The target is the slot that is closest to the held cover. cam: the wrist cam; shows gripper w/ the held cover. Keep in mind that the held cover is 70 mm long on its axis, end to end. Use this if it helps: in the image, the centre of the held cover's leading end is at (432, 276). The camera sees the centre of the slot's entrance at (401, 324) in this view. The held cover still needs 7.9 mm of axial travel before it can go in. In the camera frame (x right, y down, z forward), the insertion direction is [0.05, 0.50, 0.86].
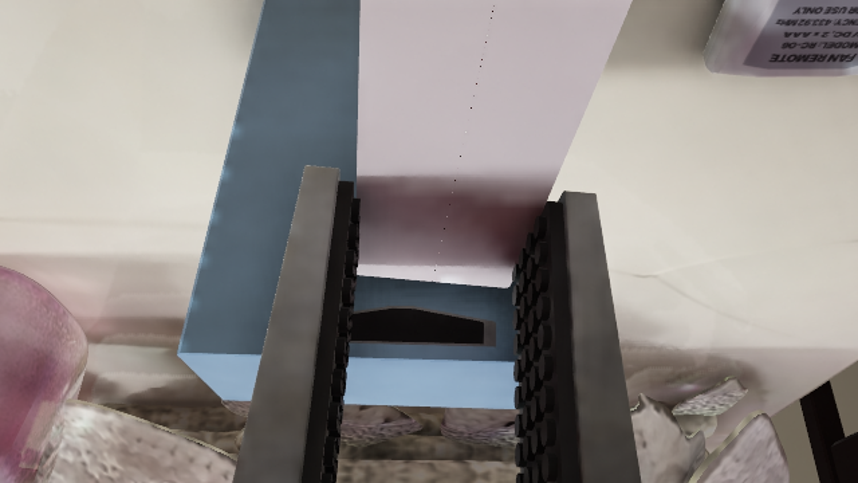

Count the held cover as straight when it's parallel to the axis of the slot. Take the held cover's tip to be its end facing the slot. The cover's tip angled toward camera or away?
toward

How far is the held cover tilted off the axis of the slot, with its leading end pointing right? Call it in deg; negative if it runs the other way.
-9

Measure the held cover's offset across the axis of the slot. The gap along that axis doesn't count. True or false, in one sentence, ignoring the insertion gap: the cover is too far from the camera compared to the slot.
True, it is too far from the camera.

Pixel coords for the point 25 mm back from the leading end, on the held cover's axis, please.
(452, 179)

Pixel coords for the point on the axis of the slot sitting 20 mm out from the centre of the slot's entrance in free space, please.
(390, 270)

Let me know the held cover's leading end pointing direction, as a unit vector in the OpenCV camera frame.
[-0.10, 0.56, 0.82]

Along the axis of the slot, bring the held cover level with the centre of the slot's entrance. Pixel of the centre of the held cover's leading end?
(434, 297)

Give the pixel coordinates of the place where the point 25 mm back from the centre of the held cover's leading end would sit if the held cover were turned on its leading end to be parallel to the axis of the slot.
(424, 189)

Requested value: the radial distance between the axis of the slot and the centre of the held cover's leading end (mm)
7.5
